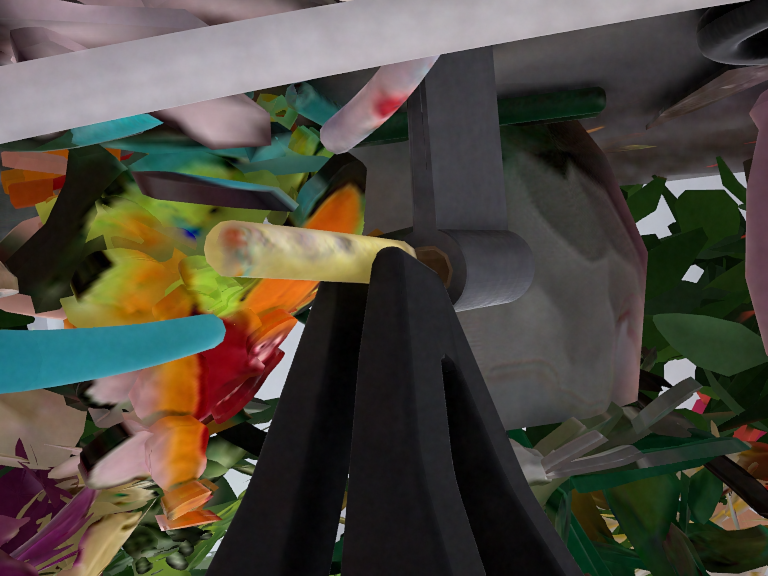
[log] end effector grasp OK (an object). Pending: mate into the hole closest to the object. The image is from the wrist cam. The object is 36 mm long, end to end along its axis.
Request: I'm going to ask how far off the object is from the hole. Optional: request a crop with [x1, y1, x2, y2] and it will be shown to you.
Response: [210, 40, 550, 380]
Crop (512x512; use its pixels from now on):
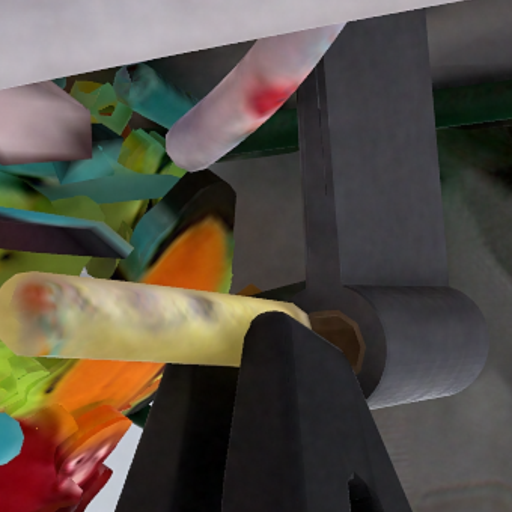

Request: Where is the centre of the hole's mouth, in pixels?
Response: [326, 349]

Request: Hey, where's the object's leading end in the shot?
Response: [296, 337]

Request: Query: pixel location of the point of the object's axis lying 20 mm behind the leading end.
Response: [155, 325]

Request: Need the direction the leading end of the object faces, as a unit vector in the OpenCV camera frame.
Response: [0.60, 0.03, 0.80]

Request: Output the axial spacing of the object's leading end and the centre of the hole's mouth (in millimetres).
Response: 13

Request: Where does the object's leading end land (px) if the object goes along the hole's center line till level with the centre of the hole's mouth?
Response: [353, 334]

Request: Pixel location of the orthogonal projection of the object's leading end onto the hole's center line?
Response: [267, 354]

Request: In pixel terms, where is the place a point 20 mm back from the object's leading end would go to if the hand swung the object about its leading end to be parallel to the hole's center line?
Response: [181, 343]

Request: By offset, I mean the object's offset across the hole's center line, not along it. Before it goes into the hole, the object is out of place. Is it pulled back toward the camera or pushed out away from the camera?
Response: Pulled back

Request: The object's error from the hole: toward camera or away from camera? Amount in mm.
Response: Toward camera, 3 mm.

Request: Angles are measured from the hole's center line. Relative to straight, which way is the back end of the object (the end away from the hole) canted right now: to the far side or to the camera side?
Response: Far side

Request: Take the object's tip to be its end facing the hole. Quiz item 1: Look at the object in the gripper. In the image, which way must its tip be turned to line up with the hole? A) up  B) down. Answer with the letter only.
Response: A

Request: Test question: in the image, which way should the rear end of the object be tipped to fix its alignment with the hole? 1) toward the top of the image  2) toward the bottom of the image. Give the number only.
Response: 2

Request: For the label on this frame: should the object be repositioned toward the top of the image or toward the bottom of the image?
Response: Bottom

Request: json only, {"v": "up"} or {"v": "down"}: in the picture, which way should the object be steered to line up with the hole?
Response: {"v": "down"}

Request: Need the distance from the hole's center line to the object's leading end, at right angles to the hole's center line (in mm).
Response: 4
